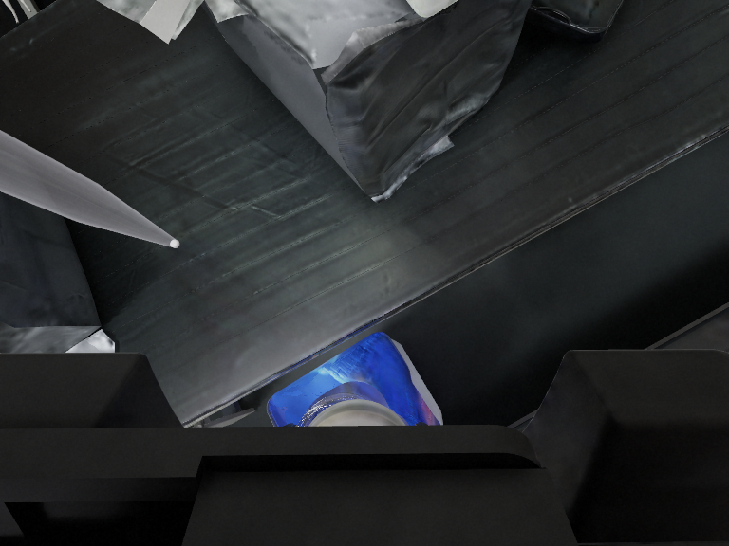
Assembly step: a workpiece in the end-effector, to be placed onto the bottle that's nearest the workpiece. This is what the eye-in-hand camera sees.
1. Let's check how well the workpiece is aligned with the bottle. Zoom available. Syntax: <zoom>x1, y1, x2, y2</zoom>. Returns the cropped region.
<zoom>220, 276, 490, 546</zoom>
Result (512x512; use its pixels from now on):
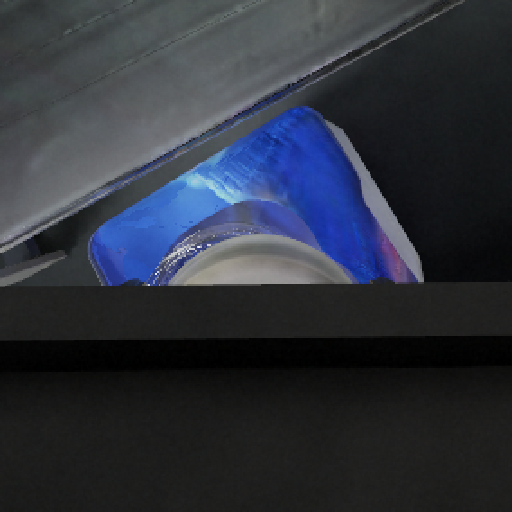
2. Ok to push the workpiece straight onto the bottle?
Not yet. Swing the workpiece's back end 8.6° to the left, pivoting on its leading end. Move the workpiece 15.2 mm to the left. Then slide it straight on.
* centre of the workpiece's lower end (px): [260, 348]
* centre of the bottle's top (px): [209, 320]
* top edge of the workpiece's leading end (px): [260, 233]
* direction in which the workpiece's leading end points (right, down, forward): [-0.02, 0.14, 0.99]
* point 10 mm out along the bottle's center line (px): [200, 329]
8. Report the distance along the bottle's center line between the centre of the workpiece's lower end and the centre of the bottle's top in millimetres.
Unclear when looking along the axis: probably 23 to 45 mm. A look from the side would settle it.
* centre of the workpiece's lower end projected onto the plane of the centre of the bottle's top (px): [280, 319]
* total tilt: 8.7°
